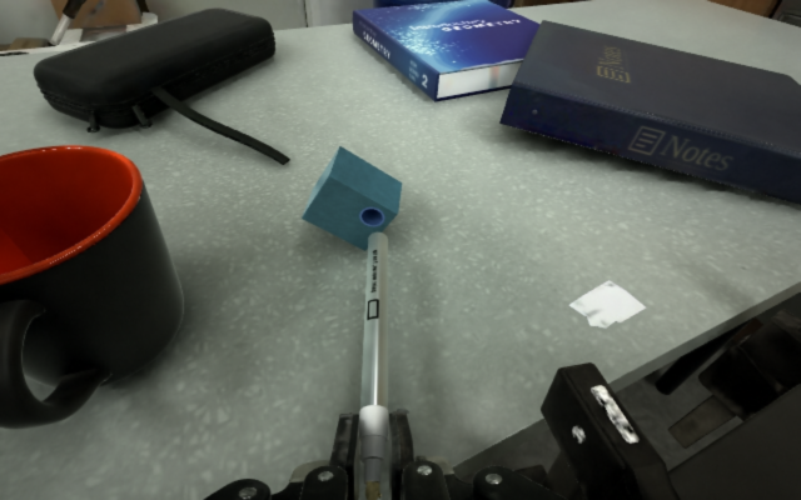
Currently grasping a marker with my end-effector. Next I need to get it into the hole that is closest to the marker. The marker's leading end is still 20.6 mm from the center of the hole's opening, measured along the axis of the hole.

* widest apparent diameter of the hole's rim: 21 px
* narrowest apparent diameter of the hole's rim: 16 px
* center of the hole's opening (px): (372,217)

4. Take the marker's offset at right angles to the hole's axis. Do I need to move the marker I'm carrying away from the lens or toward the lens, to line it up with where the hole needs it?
I need to move it away from the lens.
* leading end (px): (378,238)
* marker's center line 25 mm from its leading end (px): (377,270)

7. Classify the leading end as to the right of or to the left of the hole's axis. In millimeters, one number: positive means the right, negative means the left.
5.6

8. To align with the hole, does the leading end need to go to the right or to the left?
left
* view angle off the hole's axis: 41°
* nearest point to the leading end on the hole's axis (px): (367,240)
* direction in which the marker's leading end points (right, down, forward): [-0.03, -0.70, 0.71]

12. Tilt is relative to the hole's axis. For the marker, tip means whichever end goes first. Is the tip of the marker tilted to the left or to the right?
The tip is tilted to the left.

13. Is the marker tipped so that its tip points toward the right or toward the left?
Its tip points toward the left.
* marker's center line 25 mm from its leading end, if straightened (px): (372,270)
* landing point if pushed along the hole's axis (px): (382,214)
